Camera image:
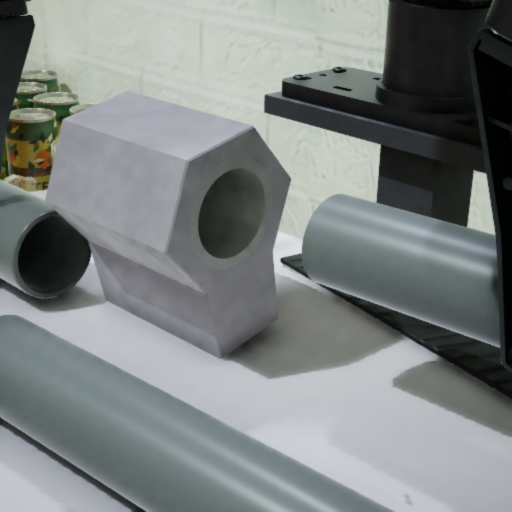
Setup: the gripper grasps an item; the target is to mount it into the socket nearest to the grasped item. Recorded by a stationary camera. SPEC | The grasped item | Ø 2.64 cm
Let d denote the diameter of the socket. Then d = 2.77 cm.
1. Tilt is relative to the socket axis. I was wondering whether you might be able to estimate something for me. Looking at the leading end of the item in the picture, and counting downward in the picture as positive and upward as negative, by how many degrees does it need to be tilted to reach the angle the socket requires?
-2°
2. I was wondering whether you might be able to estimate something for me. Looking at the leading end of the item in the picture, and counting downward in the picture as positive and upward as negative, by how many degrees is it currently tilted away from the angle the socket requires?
+2°
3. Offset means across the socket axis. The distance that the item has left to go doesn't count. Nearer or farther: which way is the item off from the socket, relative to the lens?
Farther
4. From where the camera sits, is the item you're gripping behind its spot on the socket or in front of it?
Behind
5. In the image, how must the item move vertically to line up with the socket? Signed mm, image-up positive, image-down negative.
-3.0 mm
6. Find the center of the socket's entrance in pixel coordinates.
(232, 213)
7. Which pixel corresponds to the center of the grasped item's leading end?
(331, 238)
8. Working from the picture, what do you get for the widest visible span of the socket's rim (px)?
93
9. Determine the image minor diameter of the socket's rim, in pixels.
62
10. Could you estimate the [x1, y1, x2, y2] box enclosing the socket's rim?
[198, 168, 264, 258]
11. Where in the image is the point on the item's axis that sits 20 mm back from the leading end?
(388, 256)
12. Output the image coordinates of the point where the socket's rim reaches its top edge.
(248, 169)
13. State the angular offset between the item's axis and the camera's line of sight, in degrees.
55
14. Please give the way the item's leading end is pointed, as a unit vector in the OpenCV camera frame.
[-0.73, -0.26, 0.63]
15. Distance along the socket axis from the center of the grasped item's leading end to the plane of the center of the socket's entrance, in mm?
29.1 mm
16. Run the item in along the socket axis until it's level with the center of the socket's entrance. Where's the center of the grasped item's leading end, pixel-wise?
(257, 212)
